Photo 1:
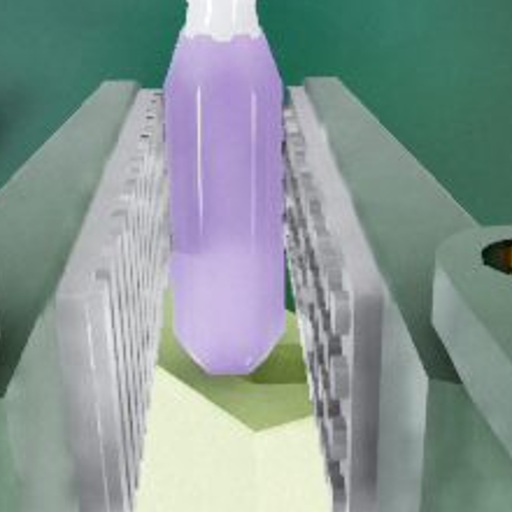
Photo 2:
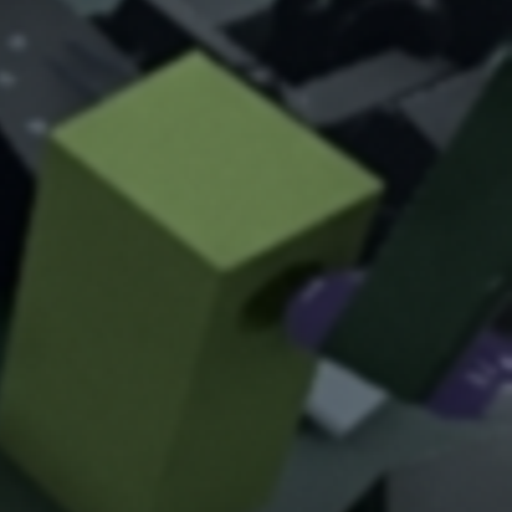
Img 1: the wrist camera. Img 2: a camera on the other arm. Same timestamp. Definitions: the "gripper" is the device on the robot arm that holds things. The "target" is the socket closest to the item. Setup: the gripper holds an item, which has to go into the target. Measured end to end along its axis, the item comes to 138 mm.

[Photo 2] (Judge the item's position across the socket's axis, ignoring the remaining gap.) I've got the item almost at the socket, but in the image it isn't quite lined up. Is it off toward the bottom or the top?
top
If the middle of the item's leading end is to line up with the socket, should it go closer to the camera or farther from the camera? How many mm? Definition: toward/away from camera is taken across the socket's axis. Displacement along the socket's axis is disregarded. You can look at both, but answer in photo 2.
Closer, 7 mm
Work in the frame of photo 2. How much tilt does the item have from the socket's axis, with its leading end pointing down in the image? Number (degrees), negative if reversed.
8
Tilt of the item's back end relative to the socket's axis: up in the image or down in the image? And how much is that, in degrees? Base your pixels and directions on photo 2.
Up, 8°
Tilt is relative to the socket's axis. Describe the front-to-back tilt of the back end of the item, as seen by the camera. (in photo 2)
Leaning toward the camera
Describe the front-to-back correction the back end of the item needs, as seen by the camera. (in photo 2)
Leaning away from the camera
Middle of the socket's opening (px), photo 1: (282, 362)
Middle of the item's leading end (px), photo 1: (230, 357)
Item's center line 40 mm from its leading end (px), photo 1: (223, 91)
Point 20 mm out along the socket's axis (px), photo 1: (280, 232)
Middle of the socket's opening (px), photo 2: (278, 298)
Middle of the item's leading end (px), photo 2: (309, 298)
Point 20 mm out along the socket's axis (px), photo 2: (347, 352)
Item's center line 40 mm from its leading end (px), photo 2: (475, 380)
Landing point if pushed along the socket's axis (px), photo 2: (306, 296)
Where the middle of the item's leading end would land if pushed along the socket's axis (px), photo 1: (230, 363)
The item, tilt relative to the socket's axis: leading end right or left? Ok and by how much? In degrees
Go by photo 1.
Left, 1°
